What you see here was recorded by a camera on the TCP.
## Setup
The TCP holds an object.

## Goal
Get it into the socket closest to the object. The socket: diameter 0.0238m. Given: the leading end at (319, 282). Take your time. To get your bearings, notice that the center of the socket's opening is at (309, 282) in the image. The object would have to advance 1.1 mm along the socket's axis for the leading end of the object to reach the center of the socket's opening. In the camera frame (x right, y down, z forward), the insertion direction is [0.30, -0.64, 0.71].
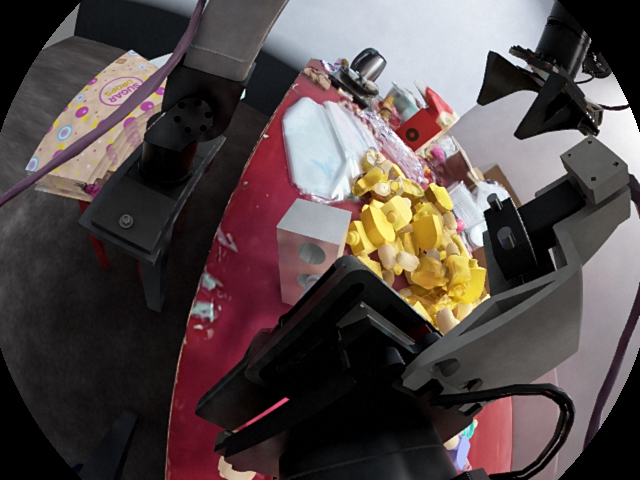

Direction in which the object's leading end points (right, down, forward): [0.31, -0.63, 0.71]
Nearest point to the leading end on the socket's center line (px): (308, 283)
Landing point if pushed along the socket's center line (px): (320, 281)
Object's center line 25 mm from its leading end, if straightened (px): (310, 305)

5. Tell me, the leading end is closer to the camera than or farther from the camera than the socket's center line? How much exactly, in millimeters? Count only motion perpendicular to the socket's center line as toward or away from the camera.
7.8 mm closer

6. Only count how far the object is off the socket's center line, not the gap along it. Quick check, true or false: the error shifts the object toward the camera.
True
